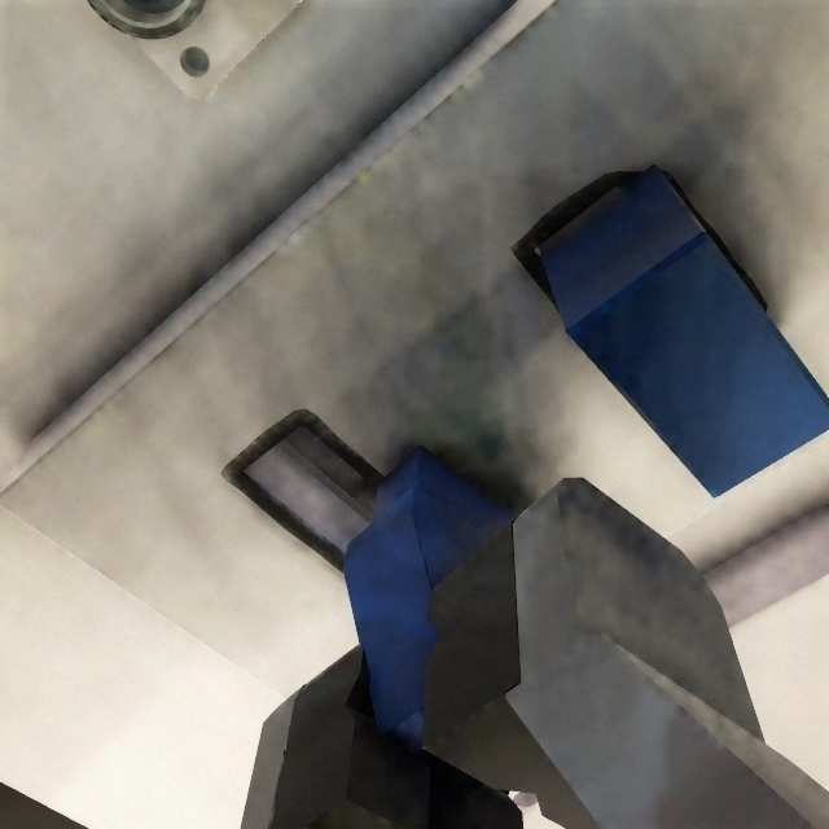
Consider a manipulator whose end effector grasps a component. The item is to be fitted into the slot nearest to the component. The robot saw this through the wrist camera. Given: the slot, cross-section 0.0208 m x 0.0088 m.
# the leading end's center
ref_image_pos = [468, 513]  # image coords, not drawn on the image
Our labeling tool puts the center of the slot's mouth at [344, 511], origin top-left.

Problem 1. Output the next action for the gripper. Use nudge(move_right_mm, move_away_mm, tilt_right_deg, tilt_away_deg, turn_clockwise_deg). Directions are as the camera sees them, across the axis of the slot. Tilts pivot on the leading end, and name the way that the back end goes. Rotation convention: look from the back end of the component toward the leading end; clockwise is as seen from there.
nudge(-12.5, 0.2, 5, -1, 9)
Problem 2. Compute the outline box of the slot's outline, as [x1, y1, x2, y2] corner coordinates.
[238, 423, 444, 588]
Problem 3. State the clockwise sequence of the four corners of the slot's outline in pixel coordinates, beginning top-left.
[238, 473], [302, 423], [444, 546], [381, 588]
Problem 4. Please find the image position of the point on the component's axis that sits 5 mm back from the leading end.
[468, 547]
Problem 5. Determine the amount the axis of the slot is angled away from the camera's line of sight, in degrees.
40
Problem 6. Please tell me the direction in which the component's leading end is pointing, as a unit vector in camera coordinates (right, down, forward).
[0.06, -0.56, 0.82]
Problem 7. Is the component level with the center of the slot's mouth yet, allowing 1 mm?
Yes
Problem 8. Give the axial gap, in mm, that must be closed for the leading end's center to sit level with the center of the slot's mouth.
1 mm
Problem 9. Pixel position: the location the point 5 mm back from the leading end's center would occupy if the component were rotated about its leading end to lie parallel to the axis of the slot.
[472, 547]
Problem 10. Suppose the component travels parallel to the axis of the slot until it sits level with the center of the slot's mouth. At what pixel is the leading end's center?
[468, 507]
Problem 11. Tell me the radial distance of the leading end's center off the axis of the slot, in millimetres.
13
